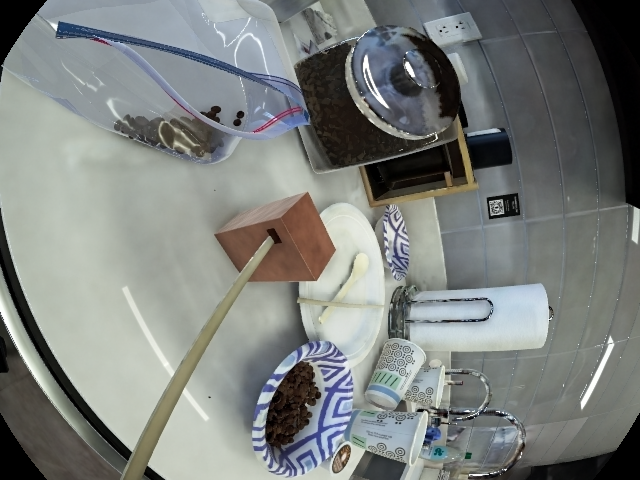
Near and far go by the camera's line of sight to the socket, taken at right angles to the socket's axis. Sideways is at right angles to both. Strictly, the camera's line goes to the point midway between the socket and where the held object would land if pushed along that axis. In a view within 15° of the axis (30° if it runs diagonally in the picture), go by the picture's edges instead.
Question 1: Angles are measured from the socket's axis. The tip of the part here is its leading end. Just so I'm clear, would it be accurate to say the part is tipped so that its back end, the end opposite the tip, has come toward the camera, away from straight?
Yes

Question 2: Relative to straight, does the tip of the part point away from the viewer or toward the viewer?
away

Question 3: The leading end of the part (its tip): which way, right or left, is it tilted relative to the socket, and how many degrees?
Left, 6.1°

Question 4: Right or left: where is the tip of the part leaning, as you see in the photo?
left

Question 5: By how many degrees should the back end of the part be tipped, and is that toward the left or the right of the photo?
6.1°, toward the left.
